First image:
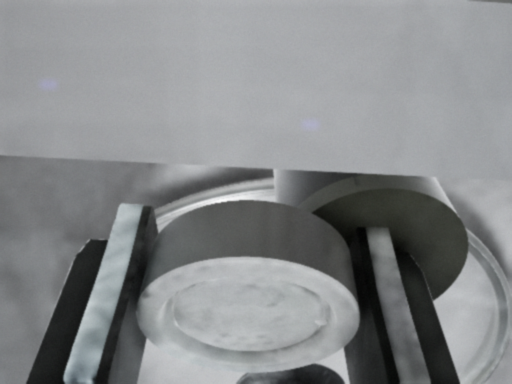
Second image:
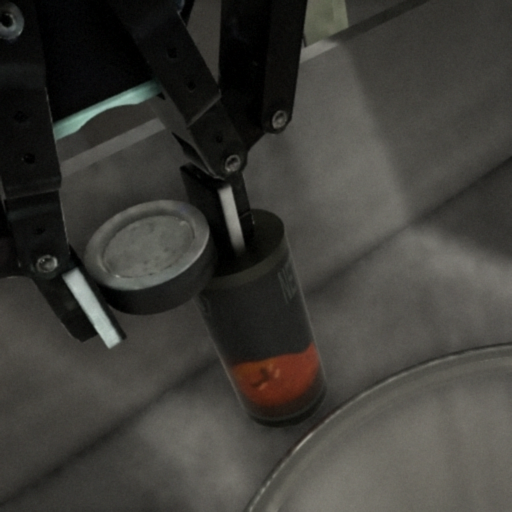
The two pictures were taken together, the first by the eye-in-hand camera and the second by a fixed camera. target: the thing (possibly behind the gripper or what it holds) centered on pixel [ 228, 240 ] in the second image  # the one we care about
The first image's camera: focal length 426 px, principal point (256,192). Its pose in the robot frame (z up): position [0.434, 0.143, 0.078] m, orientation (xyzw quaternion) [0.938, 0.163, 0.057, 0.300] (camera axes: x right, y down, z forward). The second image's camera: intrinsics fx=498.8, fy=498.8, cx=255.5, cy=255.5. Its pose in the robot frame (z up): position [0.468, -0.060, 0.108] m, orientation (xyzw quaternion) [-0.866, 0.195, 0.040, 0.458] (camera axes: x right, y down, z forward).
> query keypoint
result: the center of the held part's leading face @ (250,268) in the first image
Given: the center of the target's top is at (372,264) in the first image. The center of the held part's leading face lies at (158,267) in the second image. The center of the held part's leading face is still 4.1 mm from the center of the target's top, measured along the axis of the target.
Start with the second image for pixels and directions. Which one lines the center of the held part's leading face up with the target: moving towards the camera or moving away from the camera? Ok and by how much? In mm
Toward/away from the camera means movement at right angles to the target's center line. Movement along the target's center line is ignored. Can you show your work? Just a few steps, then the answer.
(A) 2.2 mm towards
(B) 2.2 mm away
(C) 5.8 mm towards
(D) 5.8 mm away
The second image: leading end at (158,267), target at (228,240)
The first image: leading end at (250,268), target at (372,264)
Let g be the gap along the axis, d the offset away from the second image's camera, and s the offset to the right in the second image
s ≈ -25.9 mm
In the second image it looks -0.9 mm out along the axis: 0.84 g + 0.54 d + 0.05 s = -0.9
In the first image it looks -5.4 mm out along the axis: 0.73 g - 0.51 d + 0.44 s = -5.4
Solving: g = 4.2 mm, d = -5.8 mm
Final answer: D
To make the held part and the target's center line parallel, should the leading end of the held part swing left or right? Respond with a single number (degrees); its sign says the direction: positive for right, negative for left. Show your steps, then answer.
Leading end at (158,267)
10 mm back along its center line: (149,246)
If it were straight, that would be at (147,243)
The difference has a component of 1.0 px right
At about 3.14 px/mm, that's 1.0 / 3.14 = 0.3 mm
Its rear end leans asin(0.3 / 10) = 2° that way, so its leading end points left
Final answer: 2
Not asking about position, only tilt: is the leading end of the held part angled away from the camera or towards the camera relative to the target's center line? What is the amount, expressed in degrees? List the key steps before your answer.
Leading end at (158,267)
10 mm back along its center line: (149,246)
If it were straight, that would be at (147,243)
The difference has a component of 2.5 px towards the camera
At about 1.55 px/mm, that's 2.5 / 1.55 = 1.6 mm
Its rear end leans asin(1.6 / 10) = 9° that way, so its leading end points away from the camera
Final answer: Away, 9°
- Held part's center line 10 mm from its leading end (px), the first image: (249,313)
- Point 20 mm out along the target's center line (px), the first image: (397,345)
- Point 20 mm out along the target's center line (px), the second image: (212,192)
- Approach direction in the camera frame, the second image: [0.25, 0.78, 0.58]
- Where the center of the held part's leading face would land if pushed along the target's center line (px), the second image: (162,276)
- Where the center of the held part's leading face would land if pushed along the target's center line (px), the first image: (250,254)
